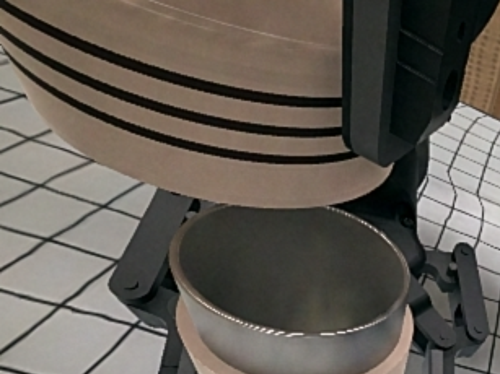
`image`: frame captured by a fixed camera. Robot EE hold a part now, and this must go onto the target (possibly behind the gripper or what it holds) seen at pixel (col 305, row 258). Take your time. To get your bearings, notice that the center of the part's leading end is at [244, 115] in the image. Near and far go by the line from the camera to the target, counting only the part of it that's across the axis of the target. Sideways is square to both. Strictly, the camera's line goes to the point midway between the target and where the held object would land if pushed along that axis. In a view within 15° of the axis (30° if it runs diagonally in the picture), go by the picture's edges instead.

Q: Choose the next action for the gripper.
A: Swing the part's tail end 2° away from the camera, pivoting on its leading end. Shift the part 9 mm right and 15 mm towards the camera. Then guide it straight on.
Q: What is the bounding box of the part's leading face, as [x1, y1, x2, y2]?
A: [29, 35, 393, 208]
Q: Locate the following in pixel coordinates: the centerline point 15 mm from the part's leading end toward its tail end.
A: [226, 29]
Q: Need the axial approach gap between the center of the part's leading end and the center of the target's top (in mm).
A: 26 mm
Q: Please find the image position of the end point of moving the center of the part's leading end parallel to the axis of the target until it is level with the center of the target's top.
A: [262, 220]
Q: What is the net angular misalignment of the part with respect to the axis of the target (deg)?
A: 3°
